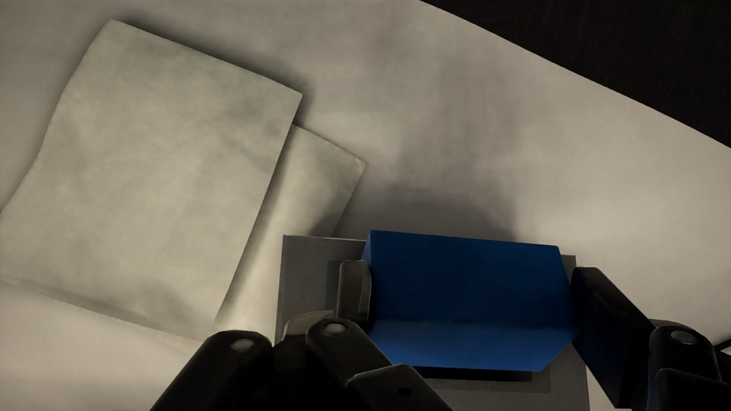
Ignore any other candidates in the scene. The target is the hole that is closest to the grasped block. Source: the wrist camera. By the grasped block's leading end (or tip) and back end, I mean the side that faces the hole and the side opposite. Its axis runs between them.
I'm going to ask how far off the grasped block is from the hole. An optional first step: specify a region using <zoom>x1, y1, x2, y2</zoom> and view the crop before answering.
<zoom>260, 71, 600, 411</zoom>
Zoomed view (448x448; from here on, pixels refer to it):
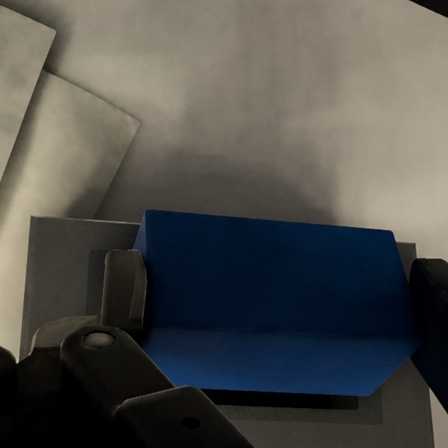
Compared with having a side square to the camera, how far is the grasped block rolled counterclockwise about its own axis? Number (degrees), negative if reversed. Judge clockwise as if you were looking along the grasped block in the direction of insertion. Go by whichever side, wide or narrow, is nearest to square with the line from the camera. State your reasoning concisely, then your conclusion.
Across its leading end, its midline runs from (123, 328) to (356, 342)
Square to the camera, that would run from (143, 268) to (351, 407)
So it's rolled about 35° counterclockwise
=> 35
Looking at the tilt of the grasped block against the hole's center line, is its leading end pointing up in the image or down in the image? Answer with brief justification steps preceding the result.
Leading end at (243, 335)
20 mm back along its center line: (270, 293)
If it were straight, that would be at (269, 324)
The difference has a component of 28.4 px up in the image
At about 4.67 px/mm, that's 28.4 / 4.67 = 6.1 mm
Its back end leans asin(6.1 / 20) = 18° that way, so its leading end points down in the image
=> Down
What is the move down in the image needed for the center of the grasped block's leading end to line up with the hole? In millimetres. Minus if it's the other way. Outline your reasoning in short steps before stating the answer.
Leading end at (243, 335), hole at (235, 336)
Gap along the axis ≈ 6.6 mm
Pushed straight in, it lands at (235, 338)
Its miss has a component of 2.1 px down in the image
Scale that way ≈ 4.1 px/mm
Offset = 2.1 / 4.1 = 0.5 mm
=> -0.5
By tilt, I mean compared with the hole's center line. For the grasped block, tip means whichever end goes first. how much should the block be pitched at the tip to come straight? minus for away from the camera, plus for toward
-10°
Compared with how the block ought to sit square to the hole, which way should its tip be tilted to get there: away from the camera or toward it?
Away from the camera
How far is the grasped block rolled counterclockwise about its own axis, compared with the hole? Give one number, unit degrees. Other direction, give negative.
0
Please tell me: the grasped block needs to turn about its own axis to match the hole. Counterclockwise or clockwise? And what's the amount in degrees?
0°
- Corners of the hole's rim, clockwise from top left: (112, 263), (350, 278), (359, 410), (107, 400)
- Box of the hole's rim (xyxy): [107, 263, 359, 410]
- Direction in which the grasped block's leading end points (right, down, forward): [-0.19, 0.62, 0.76]
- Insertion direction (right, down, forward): [-0.16, 0.32, 0.93]
